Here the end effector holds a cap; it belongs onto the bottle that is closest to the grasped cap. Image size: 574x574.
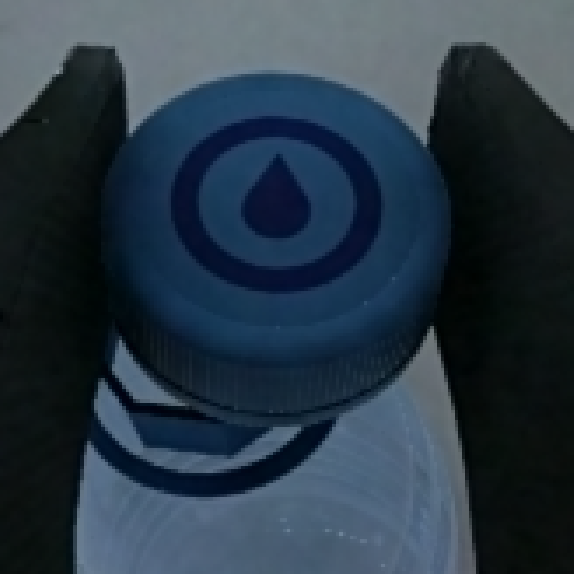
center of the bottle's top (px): (193, 316)
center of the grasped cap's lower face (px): (272, 276)
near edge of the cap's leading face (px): (310, 425)
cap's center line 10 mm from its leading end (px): (275, 220)
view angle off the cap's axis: 30°
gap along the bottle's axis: 13.5 mm
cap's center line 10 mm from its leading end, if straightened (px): (263, 220)
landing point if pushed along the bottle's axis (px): (282, 340)
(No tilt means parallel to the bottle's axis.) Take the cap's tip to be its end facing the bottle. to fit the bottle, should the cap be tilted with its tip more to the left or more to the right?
right
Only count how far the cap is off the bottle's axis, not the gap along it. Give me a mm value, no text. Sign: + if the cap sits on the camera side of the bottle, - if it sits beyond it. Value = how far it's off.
5.2
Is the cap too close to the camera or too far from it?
Too close
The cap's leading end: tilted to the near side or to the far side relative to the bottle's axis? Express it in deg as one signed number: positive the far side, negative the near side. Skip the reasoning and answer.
2
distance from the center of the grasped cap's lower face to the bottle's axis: 10.1 mm
